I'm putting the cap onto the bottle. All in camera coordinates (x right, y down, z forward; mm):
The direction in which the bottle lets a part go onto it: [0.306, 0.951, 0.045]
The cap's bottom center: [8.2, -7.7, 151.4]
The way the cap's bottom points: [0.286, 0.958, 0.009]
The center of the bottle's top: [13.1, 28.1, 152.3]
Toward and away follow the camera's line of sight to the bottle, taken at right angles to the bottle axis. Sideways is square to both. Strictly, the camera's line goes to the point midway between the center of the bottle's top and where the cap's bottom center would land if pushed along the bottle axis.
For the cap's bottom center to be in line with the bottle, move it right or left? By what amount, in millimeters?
6 mm left

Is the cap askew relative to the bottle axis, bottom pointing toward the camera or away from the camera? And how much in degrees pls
2° toward

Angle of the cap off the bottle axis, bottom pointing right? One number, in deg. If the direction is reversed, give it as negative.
-1

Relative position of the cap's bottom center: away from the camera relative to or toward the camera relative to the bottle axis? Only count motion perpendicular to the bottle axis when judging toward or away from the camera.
away
